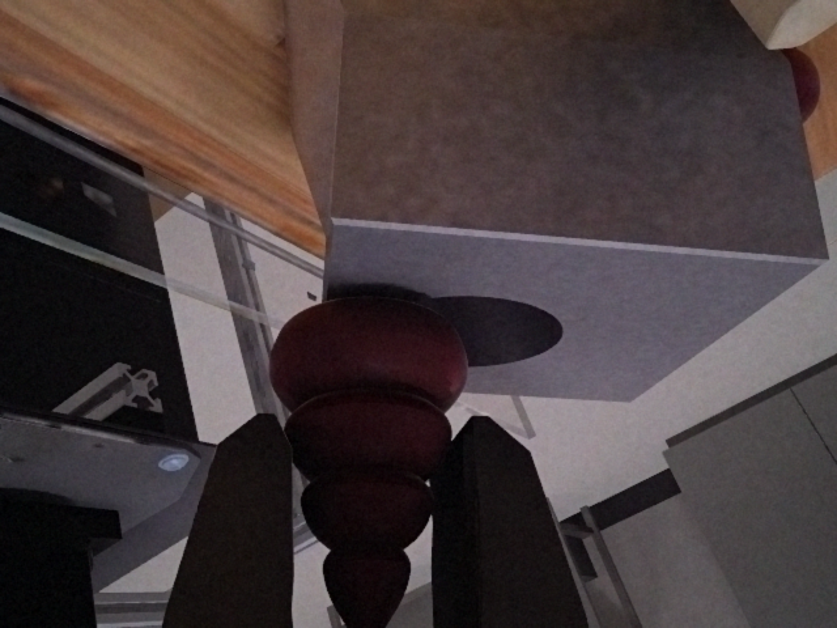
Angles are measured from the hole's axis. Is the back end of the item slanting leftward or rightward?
It slants rightward.
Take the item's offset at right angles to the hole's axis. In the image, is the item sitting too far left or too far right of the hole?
Left
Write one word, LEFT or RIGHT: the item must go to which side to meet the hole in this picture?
RIGHT
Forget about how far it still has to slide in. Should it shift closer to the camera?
No
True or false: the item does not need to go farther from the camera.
False
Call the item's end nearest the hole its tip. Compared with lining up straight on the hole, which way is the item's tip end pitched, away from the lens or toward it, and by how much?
Away from the lens, 7.8°
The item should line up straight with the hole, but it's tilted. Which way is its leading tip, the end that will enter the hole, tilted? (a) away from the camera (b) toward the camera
a
